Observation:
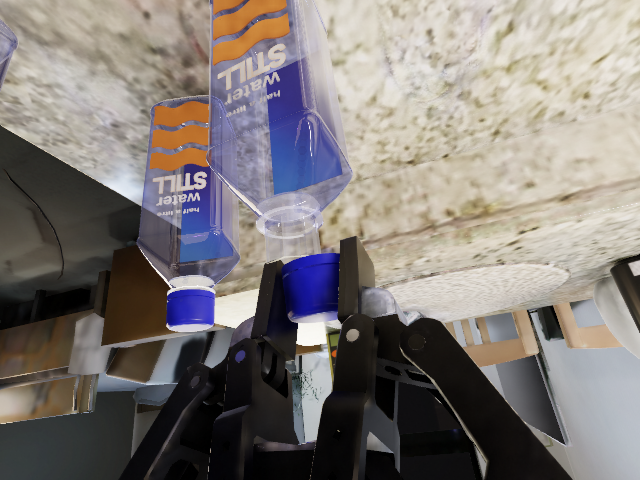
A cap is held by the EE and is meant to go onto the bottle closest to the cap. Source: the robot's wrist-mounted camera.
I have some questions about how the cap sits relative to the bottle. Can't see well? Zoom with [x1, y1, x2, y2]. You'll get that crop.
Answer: [220, 190, 420, 390]
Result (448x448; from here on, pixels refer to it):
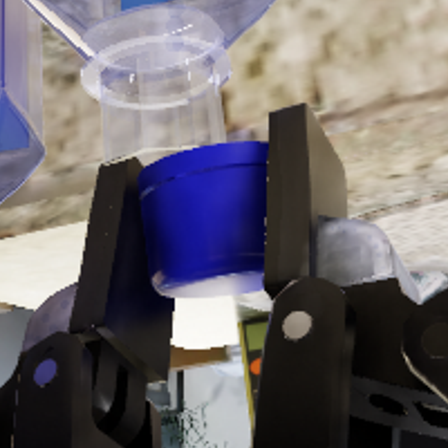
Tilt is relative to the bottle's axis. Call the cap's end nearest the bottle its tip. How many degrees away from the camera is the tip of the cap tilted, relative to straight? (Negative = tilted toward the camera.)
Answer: -3.0°
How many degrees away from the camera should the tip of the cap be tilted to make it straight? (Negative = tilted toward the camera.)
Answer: 3.0°
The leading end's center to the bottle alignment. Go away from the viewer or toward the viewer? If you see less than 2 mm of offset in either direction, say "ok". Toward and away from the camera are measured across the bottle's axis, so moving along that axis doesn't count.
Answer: away
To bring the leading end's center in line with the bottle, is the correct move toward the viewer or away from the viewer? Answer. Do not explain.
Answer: away
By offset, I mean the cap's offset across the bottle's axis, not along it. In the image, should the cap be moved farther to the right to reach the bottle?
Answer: No
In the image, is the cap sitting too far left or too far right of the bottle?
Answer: Right
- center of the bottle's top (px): (166, 170)
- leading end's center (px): (218, 169)
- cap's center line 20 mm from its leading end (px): (233, 272)
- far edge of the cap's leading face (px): (218, 191)
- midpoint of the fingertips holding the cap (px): (222, 166)
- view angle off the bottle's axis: 69.8°
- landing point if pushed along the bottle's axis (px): (216, 153)
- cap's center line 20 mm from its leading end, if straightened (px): (231, 271)
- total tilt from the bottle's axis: 3.4°
